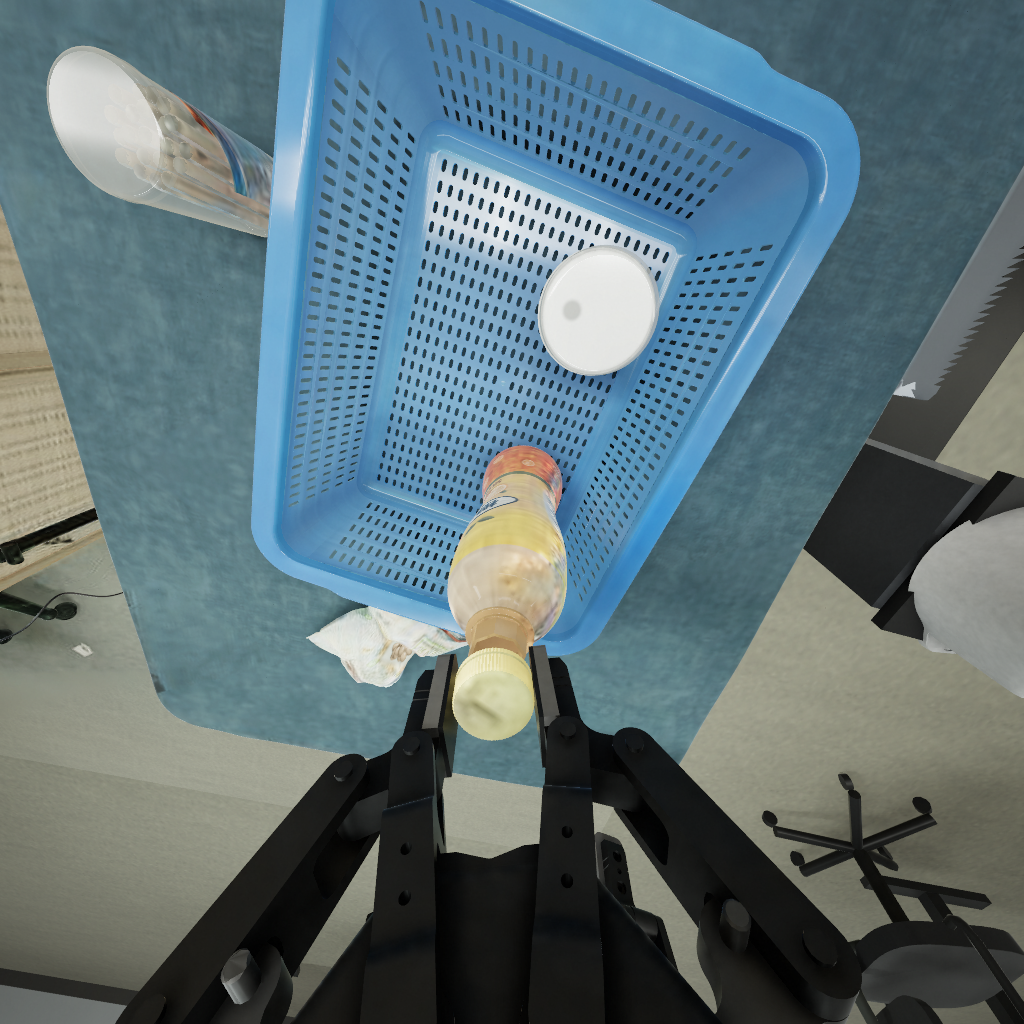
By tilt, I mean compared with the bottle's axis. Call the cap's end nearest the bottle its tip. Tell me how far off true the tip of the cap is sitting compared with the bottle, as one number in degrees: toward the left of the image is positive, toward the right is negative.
4°

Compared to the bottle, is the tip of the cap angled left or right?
Left.

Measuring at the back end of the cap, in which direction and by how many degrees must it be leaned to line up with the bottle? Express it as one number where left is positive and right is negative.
+4°

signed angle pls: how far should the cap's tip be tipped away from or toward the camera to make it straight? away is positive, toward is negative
-14°

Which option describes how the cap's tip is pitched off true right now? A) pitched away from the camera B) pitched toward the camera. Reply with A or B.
A

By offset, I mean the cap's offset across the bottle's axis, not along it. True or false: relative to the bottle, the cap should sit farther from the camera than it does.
True

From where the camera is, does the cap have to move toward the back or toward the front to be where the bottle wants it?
back
